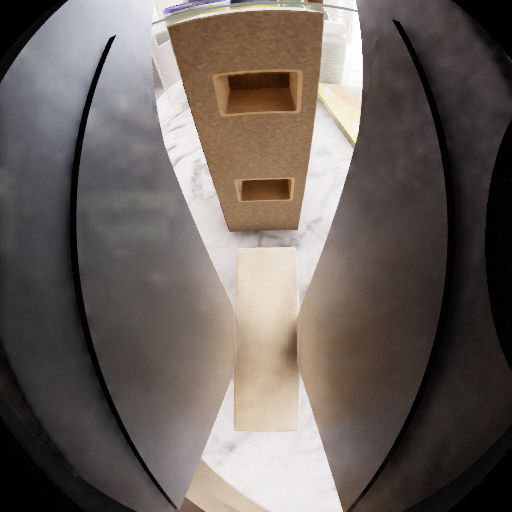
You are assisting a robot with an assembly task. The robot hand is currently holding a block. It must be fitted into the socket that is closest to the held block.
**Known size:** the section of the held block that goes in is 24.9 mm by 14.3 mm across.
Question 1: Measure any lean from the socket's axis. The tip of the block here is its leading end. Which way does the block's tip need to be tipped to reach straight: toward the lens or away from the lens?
Away from the lens, by 3.0°.

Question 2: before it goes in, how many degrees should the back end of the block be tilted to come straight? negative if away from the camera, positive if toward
+3.0°

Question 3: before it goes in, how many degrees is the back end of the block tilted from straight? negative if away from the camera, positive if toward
-3.0°

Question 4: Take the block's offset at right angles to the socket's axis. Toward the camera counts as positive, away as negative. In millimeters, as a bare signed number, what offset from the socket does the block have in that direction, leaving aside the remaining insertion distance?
-3.6

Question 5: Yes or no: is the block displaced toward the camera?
No
